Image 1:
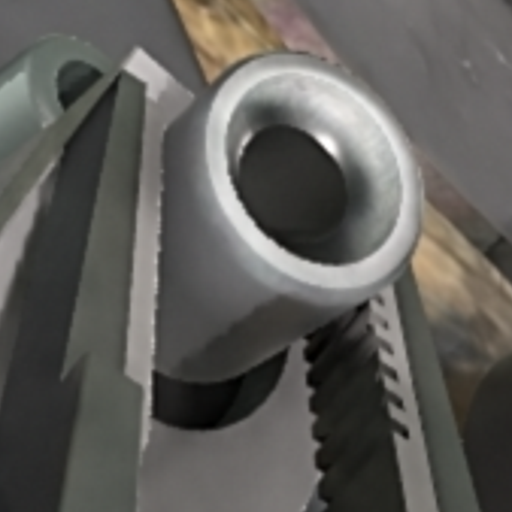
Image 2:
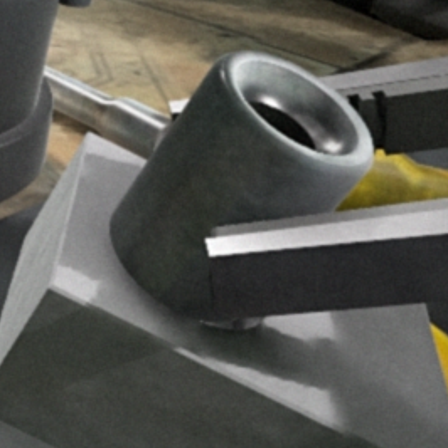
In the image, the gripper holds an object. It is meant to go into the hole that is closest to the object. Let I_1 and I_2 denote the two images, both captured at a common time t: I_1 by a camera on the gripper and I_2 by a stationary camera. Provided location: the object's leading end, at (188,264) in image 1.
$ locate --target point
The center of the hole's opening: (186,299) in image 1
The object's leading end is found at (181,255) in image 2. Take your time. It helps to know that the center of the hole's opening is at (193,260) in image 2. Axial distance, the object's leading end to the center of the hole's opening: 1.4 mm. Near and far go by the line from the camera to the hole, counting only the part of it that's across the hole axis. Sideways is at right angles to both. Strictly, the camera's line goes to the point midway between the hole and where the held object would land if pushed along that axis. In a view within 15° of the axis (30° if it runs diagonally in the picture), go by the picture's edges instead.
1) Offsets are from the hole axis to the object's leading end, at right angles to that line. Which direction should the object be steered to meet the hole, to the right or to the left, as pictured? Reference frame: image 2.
It should be steered to the right.

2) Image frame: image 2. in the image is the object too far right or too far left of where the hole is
too far left

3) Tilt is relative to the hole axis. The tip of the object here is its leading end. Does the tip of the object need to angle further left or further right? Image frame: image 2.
Further right

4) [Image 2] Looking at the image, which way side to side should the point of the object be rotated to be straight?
Right

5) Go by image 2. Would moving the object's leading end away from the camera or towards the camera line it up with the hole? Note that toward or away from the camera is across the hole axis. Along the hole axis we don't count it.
away

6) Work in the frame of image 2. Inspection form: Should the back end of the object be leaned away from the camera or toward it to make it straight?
The back end should be leaned 3° away from the camera.

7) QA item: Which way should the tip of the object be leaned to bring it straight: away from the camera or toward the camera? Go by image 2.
The tip should be leaned 3° toward the camera.

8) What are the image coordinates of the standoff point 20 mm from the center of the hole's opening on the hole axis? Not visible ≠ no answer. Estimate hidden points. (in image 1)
(264,256)

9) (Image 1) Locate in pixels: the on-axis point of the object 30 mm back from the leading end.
(295,181)

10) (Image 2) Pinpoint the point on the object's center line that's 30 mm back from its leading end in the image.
(279,128)

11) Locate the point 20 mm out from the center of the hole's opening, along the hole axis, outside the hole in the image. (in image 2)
(255,175)

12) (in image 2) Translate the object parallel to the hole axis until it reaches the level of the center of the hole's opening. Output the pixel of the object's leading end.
(177,261)

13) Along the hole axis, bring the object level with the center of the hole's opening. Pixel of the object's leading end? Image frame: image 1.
(183,267)
